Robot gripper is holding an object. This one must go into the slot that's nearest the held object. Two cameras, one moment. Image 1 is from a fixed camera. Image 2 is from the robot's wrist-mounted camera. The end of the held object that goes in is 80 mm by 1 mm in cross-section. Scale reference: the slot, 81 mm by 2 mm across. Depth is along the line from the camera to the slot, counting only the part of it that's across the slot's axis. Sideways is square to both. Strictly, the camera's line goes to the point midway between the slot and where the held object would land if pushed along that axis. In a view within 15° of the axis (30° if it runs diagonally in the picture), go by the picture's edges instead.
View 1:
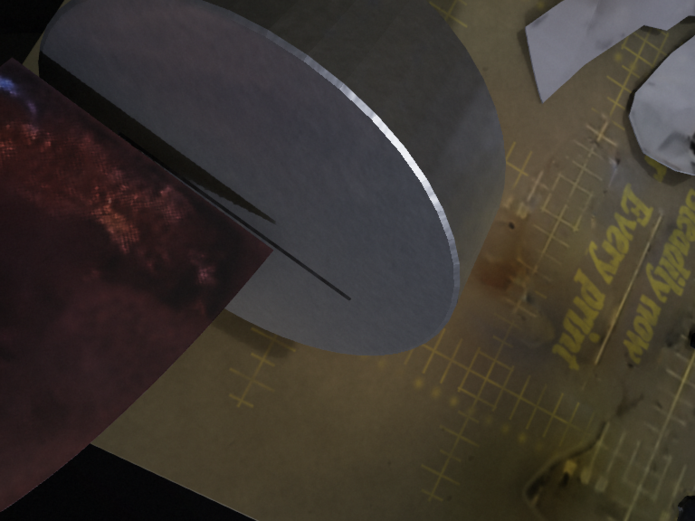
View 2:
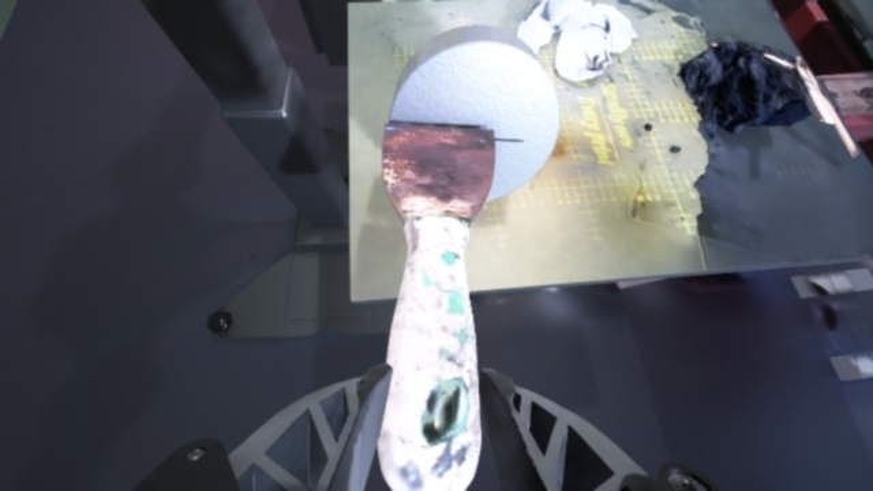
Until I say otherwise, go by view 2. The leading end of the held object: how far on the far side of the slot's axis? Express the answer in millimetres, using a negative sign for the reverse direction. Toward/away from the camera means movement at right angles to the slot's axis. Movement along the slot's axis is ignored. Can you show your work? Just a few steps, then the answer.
View 2: leading end at (439, 126), slot at (473, 138)
View 1: leading end at (147, 157), slot at (238, 218)
Let g be the gap along the axis, d the offset away from view 2's camera, and s the offset to the right in view 2
s ≈ -24.4 mm
In view 2 it looks -12.3 mm out along the axis: 0.49 g + 0.87 d + 0.08 s = -12.3
In view 1 it looks 1.6 mm out along the axis: 0.87 g + 0.47 d - 0.12 s = 1.6
Solving: g = 7.0 mm, d = -15.9 mm
So: -15.9

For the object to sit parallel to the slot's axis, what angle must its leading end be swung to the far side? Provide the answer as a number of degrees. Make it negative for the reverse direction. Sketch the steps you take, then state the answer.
Leading end at (439, 126)
50 mm back along its center line: (438, 165)
If it were straight, that would be at (439, 165)
The difference has a component of 0.6 px to the far side
At about 1.37 px/mm, that's 0.6 / 1.37 = 0.4 mm
Its rear end leans asin(0.4 / 50) = 0° that way
So: 0

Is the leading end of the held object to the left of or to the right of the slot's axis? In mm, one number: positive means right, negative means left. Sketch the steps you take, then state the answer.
Leading end at (439, 126), slot at (473, 138)
Gap along the axis ≈ 7.3 mm
Pushed straight in, it lands at (439, 122)
Its miss has a component of 32.0 px left
Scale that way ≈ 1.31 px/mm
Offset = 32.0 / 1.31 = 24.4 mm
So: -24.4
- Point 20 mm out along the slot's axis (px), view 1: (197, 269)
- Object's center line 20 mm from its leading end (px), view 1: (93, 209)
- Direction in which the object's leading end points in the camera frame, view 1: [0.45, -0.72, 0.52]
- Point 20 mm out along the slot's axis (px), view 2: (475, 152)
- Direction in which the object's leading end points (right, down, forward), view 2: [0.02, -0.74, 0.67]
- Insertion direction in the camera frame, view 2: [0.01, -0.74, 0.68]
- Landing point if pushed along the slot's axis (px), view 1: (165, 139)

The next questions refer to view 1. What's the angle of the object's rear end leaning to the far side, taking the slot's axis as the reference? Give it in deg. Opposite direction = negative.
1

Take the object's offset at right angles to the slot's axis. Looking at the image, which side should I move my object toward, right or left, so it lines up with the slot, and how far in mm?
Right, 28.3 mm

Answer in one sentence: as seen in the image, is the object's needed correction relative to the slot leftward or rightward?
Its needed correction is rightward.
